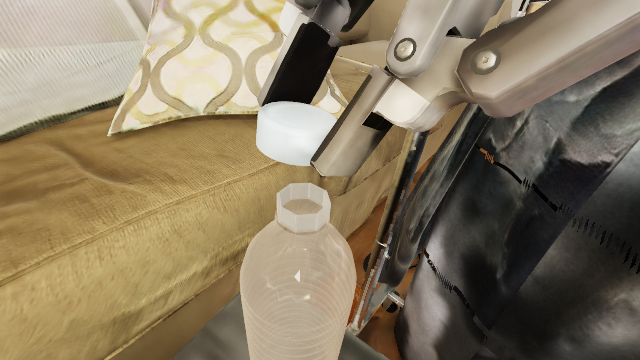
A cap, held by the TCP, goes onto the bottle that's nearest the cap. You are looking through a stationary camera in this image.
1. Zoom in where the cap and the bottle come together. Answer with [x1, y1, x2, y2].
[210, 80, 360, 230]
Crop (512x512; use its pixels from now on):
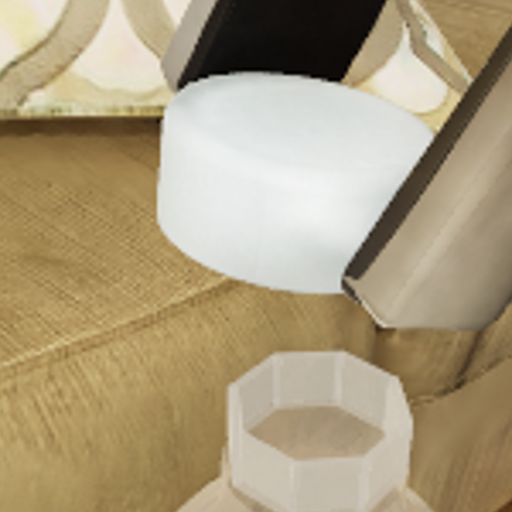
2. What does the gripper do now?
Swing the cap's rear end 5.3° left and 4.0° closer to the camera, pivoting on its leading end. Shift the cap 4.5 mm right. Then slide it straight on.
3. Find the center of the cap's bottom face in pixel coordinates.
(292, 227)
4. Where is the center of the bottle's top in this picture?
(319, 403)
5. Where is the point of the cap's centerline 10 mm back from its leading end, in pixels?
(304, 144)
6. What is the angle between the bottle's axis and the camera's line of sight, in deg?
49.8°
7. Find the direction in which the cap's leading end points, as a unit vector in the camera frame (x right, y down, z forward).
[-0.18, 0.83, 0.52]
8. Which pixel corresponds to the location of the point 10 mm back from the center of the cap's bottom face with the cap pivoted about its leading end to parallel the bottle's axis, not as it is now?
(296, 145)
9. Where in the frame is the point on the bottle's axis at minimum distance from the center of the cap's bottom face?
(332, 228)
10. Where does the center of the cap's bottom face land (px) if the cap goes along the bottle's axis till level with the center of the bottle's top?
(284, 403)
